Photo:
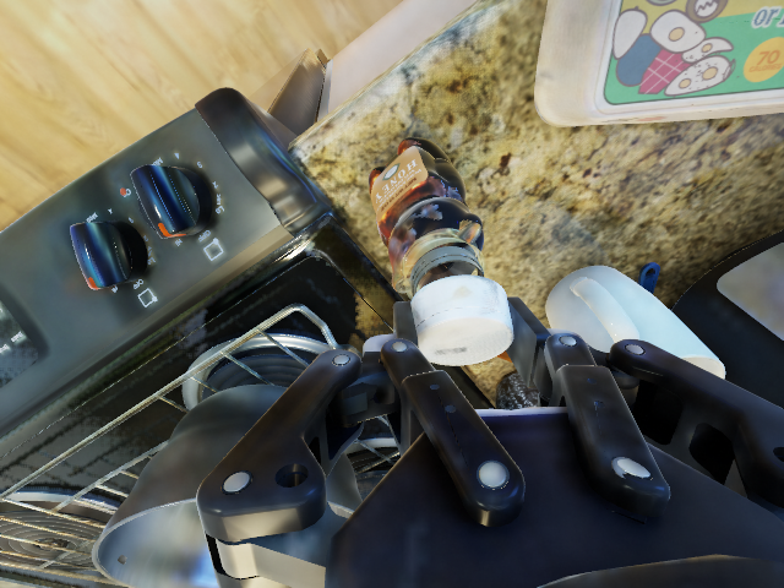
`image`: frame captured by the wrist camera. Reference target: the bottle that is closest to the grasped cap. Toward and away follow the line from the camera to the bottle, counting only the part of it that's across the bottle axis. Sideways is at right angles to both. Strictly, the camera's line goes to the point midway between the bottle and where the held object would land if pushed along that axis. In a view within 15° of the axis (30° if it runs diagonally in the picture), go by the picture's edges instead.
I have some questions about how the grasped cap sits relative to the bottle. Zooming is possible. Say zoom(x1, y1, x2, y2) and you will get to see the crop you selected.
zoom(380, 230, 540, 390)
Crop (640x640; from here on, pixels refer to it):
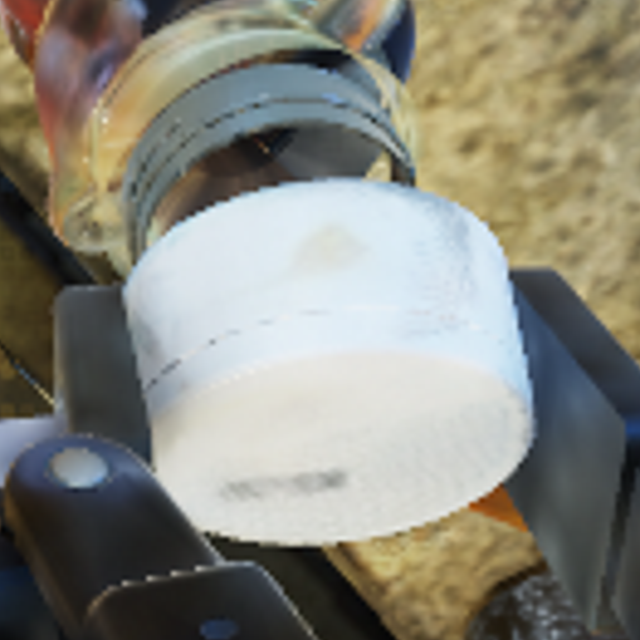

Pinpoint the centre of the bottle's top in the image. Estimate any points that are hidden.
(280, 241)

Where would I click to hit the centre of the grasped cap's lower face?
(309, 300)

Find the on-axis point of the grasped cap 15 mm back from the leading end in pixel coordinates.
(328, 422)

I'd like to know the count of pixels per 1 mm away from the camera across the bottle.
6.7

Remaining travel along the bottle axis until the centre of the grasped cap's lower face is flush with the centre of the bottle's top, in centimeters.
1.44 cm

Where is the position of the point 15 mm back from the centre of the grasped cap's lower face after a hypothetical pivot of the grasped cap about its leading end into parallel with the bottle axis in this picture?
(345, 396)

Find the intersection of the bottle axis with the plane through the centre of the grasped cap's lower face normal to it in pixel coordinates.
(310, 321)

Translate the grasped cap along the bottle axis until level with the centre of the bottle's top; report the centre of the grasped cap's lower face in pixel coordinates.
(279, 220)

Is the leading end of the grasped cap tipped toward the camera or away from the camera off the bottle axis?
toward

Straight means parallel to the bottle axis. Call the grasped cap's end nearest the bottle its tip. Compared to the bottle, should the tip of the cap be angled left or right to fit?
Left.

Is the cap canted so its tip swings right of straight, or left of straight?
Right

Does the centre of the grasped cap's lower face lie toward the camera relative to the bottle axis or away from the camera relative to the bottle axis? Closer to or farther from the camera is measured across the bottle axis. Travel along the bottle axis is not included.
toward

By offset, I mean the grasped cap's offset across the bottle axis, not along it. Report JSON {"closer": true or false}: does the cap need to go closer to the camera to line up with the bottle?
{"closer": false}
